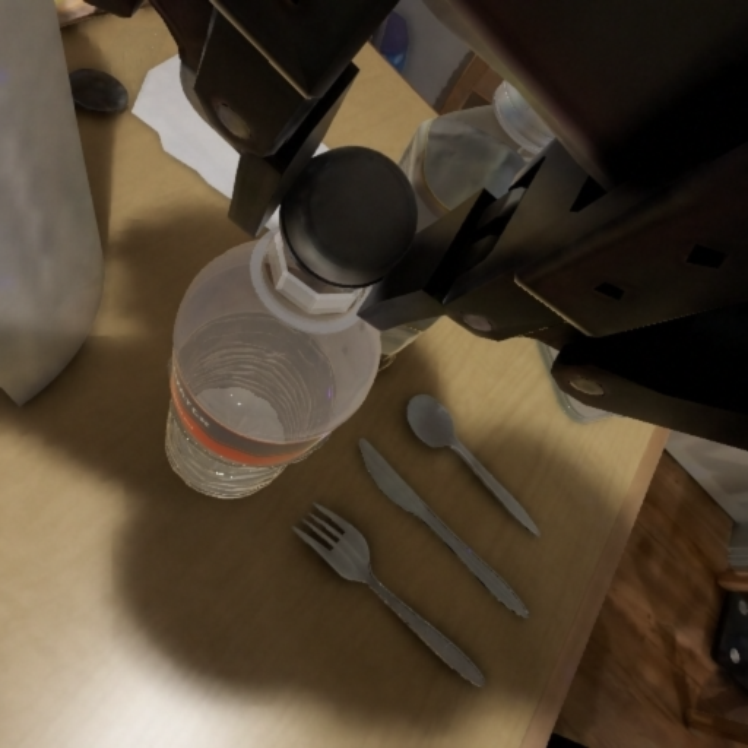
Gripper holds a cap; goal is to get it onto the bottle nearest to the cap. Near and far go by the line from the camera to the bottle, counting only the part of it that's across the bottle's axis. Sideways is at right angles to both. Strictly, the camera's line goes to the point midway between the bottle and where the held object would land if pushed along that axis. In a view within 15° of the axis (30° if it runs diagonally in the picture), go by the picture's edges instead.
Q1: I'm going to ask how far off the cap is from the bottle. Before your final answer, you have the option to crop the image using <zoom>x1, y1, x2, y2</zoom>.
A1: <zoom>210, 150, 430, 370</zoom>
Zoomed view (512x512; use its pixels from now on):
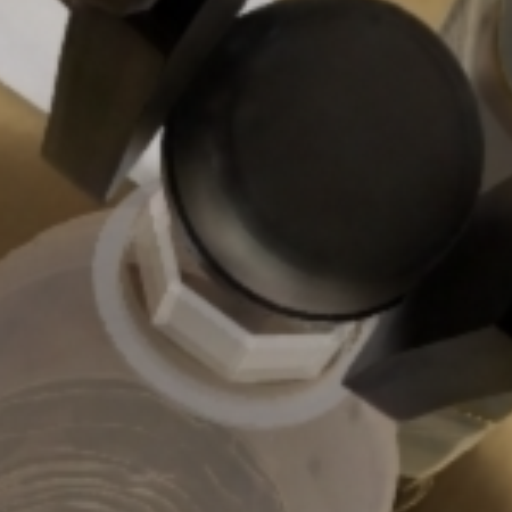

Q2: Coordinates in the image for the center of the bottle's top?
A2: (270, 243)

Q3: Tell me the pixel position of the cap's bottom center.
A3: (316, 170)

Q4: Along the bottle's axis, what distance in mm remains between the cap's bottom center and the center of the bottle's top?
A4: 7.4 mm

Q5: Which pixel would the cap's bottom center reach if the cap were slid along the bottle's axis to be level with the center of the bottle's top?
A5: (292, 215)

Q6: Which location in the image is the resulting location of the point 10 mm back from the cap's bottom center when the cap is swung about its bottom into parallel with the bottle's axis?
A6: (355, 100)

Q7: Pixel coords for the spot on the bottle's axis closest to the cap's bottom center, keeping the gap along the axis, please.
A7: (294, 198)

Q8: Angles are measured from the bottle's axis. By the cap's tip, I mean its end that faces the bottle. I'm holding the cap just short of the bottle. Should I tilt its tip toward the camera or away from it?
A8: Toward the camera.

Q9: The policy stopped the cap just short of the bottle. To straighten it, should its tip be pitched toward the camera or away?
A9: Its tip should be pitched toward the camera.

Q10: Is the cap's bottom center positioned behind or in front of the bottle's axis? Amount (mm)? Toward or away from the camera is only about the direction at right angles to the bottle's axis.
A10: Behind, 4.6 mm

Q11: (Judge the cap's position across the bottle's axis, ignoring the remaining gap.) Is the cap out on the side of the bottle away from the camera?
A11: Yes
